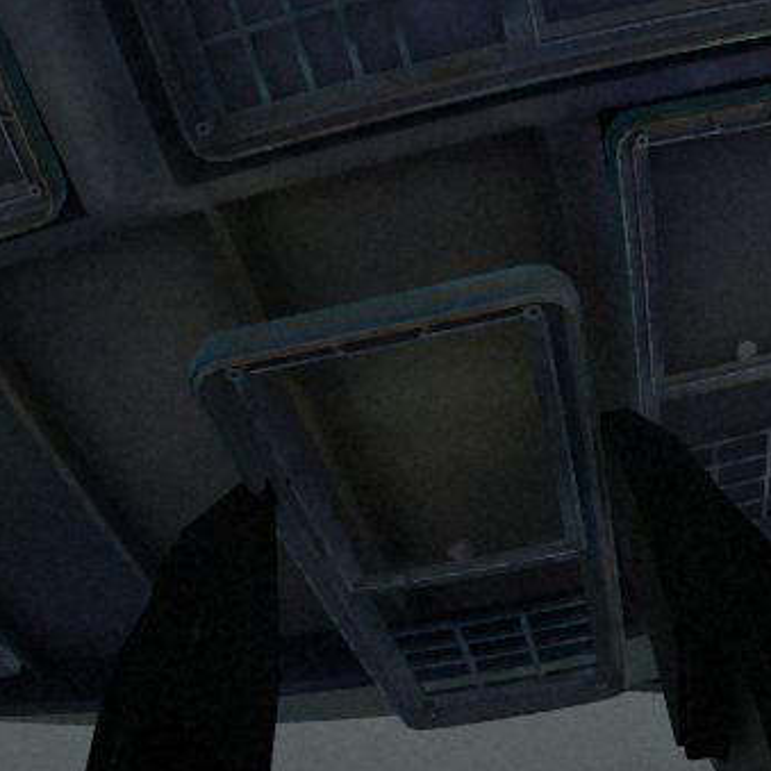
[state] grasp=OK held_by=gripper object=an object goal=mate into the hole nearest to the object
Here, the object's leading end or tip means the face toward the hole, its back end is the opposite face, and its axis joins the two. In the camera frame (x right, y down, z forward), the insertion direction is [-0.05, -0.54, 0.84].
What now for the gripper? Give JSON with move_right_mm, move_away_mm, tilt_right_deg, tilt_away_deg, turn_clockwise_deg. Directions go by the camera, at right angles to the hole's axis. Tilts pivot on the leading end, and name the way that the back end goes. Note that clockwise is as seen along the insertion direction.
{"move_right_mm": 3.8, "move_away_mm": 3.1, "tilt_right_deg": 0, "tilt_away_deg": -5, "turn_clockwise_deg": -2}
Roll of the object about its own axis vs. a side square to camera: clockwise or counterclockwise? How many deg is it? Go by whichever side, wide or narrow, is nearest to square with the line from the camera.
8° counterclockwise
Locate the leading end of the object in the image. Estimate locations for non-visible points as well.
(463, 553)
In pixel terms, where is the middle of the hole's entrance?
(470, 446)
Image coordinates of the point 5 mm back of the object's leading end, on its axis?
(465, 575)
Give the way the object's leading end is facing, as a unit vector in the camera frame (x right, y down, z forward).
[-0.06, -0.61, 0.79]
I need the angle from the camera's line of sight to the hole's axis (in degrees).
44
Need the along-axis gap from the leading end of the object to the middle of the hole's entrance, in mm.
32
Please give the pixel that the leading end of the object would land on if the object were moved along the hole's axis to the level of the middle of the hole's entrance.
(451, 438)
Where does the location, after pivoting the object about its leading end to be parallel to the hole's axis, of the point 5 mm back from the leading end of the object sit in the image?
(465, 573)
